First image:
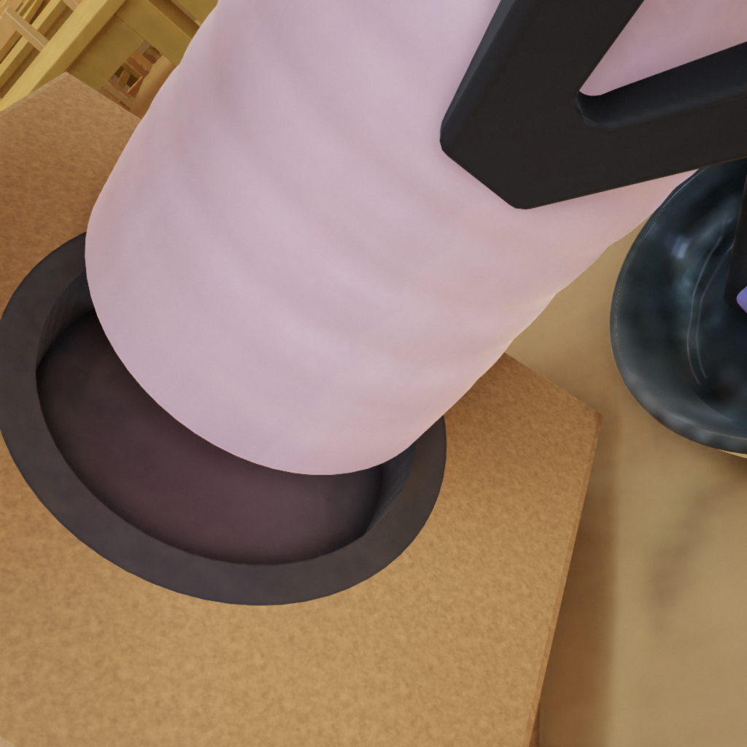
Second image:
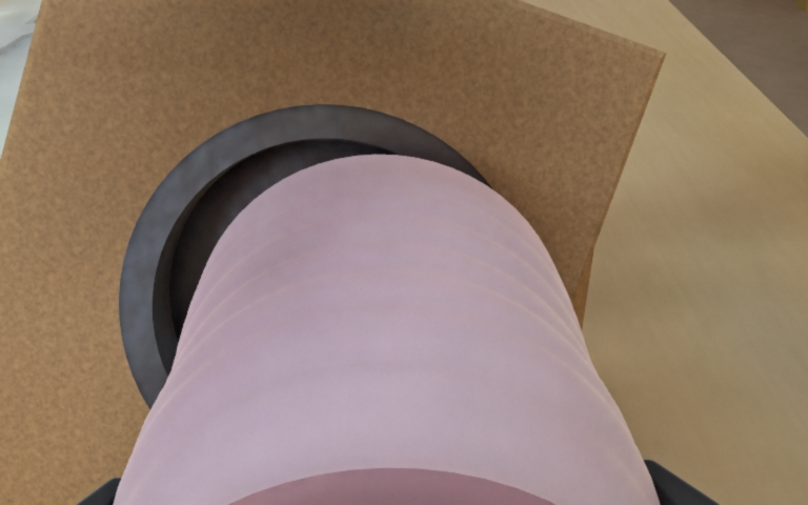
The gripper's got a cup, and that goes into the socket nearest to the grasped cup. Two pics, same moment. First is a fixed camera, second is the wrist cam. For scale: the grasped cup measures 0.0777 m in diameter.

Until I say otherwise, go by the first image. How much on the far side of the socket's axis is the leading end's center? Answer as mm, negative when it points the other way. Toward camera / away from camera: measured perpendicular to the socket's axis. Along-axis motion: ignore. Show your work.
The first image: leading end at [282, 297], socket at [243, 382]
The second image: leading end at [380, 335], socket at [327, 312]
Let g be the gap along the axis, d the offset away from the first image's camera, and s the offset to the right in the first image
s ≈ -1.0 mm
In the first image it looks 18.4 mm out along the axis: 0.63 g + 0.78 d = 18.4
In the second image it looks 11.9 mm across the axis (right is positive): 1.0 d - 0.04 s = 11.9
Solving: g = 14.5 mm, d = 11.9 mm
Answer: 11.9

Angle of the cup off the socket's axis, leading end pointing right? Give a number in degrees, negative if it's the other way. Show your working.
Leading end at [282, 297]
50 mm back along its center line: [423, 121]
If it were straight, that would be at [387, 95]
The difference has a component of 44.1 px right
At about 6.43 px/mm, that's 44.1 / 6.43 = 6.9 mm
Its rear end leans asin(6.9 / 50) = 8° that way, so its leading end points left
Answer: -8

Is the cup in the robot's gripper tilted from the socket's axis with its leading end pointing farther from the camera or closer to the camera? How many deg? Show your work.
If it were straight, the cup would be seen about 45° from end-on
It's seen about 45° from end-on
Its rear end leans 45 - 45 = 0°
Answer: 0°
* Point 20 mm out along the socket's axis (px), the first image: [275, 321]
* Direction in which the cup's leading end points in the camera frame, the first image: [-0.52, 0.49, 0.70]
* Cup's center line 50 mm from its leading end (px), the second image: [375, 461]
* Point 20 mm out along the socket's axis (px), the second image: [323, 335]
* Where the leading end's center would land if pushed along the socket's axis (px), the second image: [379, 318]
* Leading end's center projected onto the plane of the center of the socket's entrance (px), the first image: [259, 341]

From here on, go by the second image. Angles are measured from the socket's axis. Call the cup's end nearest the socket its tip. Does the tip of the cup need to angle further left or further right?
Further left

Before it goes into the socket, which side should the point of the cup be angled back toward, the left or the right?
It should be angled back toward the left.
